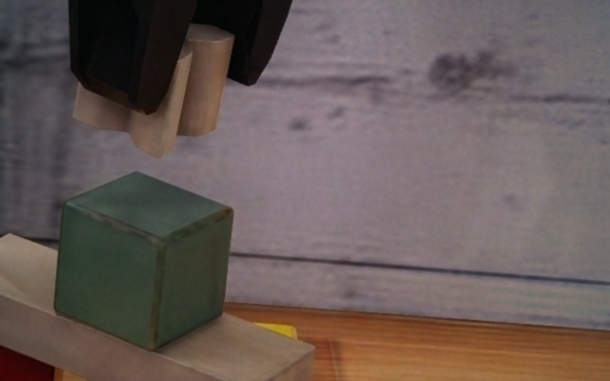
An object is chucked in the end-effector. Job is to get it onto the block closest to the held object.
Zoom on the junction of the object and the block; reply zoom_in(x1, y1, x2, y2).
zoom_in(0, 20, 340, 360)
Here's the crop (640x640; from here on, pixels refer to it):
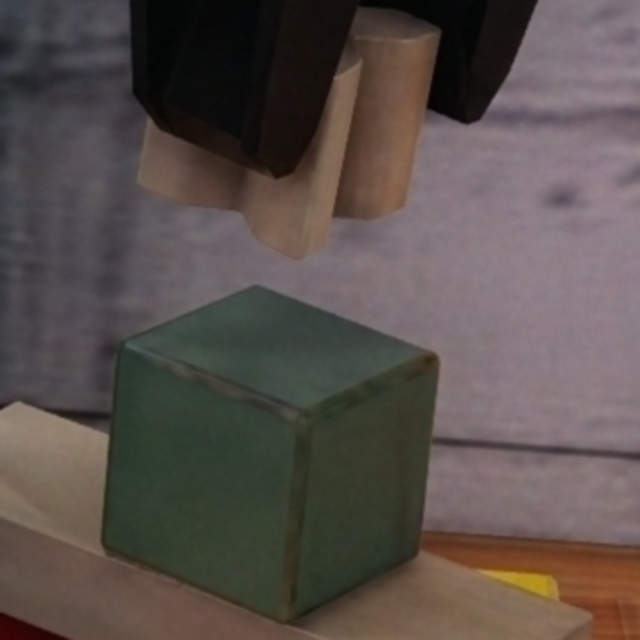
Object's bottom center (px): [272, 196]
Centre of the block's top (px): [280, 345]
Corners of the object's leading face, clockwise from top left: [132, 184], [248, 133], [410, 208], [298, 262]
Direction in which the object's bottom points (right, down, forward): [-0.20, 0.88, 0.44]
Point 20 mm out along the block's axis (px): [296, 195]
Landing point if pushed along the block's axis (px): [258, 336]

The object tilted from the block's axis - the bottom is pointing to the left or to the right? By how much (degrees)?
Left, 5°

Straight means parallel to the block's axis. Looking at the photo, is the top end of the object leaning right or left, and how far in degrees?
Right, 5°

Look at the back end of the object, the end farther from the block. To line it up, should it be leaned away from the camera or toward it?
Away

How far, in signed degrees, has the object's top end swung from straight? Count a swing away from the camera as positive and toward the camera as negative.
-4°

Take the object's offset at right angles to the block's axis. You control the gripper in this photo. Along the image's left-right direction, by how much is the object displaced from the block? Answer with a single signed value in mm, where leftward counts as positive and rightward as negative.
+2.8 mm

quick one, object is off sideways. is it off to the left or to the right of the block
to the left

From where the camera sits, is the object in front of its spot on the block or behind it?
behind

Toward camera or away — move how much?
2.0 mm toward the camera.
